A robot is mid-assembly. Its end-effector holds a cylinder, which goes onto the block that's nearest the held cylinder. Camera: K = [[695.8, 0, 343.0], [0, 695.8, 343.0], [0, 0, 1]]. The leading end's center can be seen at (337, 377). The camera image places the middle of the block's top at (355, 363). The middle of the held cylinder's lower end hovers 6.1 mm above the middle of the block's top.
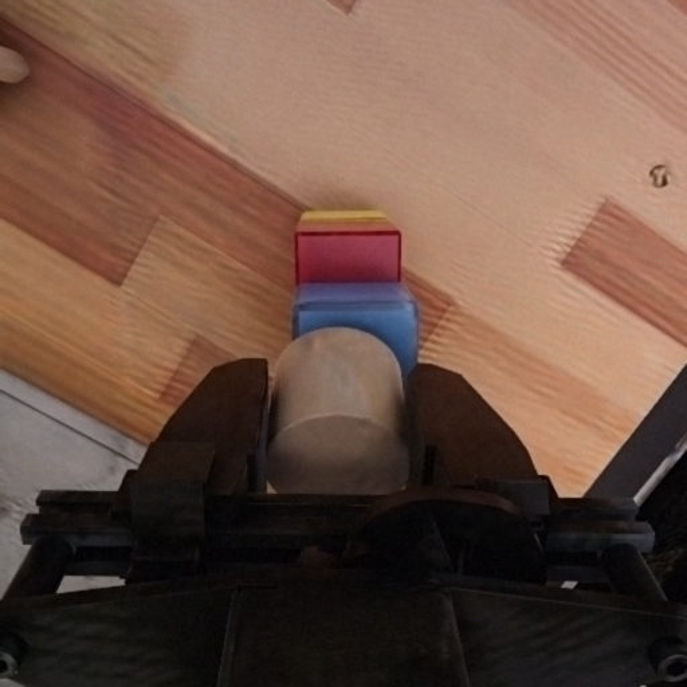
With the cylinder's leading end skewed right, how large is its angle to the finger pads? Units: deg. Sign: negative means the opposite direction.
0

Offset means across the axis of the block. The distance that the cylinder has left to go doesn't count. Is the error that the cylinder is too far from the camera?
Yes

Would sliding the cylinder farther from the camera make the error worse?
Yes

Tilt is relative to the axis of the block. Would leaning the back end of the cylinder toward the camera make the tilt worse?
No

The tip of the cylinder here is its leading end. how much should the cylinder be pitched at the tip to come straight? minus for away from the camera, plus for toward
-21°

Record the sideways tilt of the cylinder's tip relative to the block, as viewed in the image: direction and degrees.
Right, 4°
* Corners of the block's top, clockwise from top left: (291, 304), (420, 302), (417, 419), (294, 421)
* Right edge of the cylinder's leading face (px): (400, 372)
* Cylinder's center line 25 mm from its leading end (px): (337, 455)
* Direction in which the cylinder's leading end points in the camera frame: [-0.01, -0.59, 0.81]
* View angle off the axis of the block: 17°
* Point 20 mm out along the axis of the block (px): (360, 390)
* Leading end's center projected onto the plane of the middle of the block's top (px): (336, 369)
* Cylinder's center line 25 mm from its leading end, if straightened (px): (340, 416)
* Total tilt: 21°
